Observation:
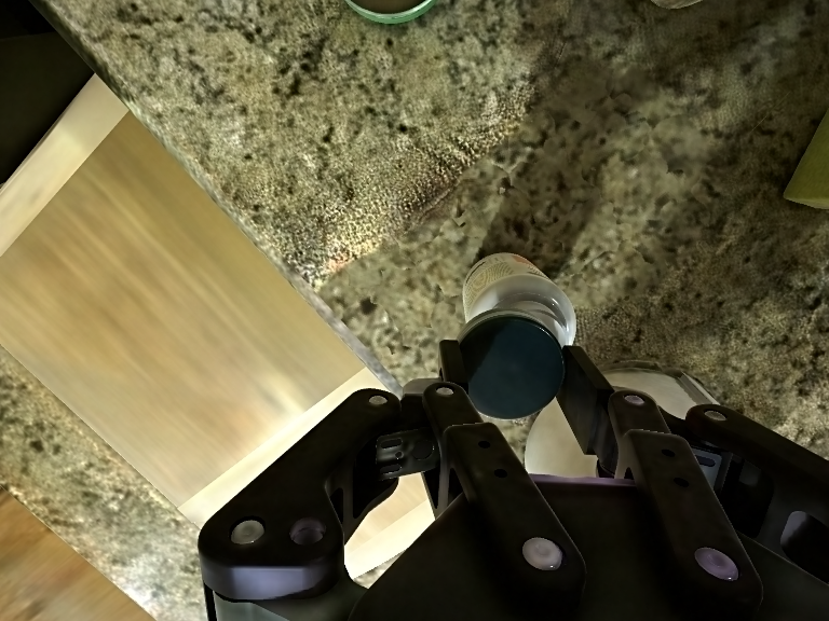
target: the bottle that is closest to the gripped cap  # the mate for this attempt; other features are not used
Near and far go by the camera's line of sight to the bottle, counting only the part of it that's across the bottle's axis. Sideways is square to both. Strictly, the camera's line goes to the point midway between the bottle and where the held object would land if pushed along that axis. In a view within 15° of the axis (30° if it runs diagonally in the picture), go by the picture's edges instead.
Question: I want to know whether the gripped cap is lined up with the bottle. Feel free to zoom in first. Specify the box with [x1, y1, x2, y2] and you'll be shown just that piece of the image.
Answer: [400, 220, 610, 430]
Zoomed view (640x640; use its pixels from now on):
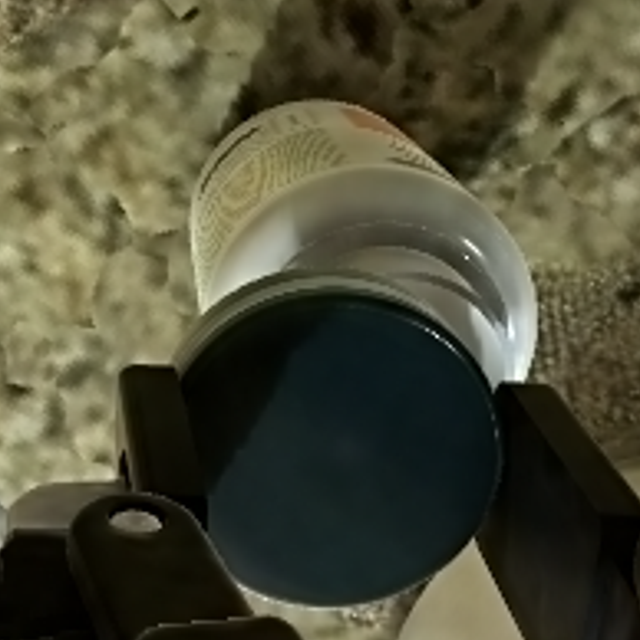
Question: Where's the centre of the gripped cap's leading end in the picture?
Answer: (316, 418)
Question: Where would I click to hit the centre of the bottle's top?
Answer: (397, 381)
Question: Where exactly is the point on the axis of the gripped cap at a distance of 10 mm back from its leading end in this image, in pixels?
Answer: (327, 449)
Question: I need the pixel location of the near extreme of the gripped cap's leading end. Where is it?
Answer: (253, 278)
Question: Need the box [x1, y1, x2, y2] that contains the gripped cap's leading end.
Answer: [155, 265, 479, 563]
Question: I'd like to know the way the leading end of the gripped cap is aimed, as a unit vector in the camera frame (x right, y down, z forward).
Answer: [0.05, -0.27, 0.96]
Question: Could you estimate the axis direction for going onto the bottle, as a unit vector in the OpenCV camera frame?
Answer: [0.07, -0.26, 0.96]
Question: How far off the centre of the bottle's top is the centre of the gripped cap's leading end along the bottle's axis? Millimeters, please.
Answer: 18.4 mm
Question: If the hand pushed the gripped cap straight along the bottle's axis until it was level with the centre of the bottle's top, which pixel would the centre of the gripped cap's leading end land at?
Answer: (300, 371)
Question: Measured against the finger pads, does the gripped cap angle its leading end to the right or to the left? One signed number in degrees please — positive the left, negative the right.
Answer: -2
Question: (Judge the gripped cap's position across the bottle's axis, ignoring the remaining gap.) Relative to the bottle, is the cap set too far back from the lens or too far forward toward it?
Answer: Too far forward toward the lens, 6.7 mm.
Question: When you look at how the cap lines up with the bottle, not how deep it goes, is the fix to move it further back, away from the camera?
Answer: Yes
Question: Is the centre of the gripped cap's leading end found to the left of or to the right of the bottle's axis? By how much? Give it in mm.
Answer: 11.6 mm left
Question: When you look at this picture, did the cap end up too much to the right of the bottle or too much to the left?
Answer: left
